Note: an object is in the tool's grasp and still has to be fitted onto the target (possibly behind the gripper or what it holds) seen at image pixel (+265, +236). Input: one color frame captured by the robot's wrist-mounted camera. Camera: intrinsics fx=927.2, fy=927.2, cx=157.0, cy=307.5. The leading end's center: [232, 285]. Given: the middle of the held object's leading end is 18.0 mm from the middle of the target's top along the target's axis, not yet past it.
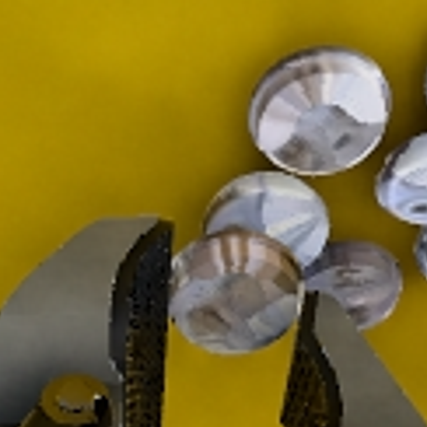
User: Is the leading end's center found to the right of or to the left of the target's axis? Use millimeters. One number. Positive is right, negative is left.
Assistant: -7.4
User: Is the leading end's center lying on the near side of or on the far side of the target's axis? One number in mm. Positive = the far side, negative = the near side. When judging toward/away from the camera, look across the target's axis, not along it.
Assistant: -6.0
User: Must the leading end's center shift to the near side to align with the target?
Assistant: no
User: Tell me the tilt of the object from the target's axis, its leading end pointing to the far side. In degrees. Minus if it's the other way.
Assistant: 9
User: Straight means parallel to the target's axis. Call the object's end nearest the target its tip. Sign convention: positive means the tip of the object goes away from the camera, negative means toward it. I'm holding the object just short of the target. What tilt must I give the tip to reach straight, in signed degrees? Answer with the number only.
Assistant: -9
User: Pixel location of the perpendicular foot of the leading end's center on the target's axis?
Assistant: [274, 301]
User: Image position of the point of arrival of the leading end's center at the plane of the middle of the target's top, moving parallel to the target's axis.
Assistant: [226, 219]
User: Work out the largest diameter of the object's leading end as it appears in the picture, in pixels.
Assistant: 139 px
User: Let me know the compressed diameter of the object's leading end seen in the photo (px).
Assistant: 109 px
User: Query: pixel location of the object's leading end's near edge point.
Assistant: [224, 228]
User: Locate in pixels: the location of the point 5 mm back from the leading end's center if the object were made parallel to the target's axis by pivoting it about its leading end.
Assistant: [234, 305]
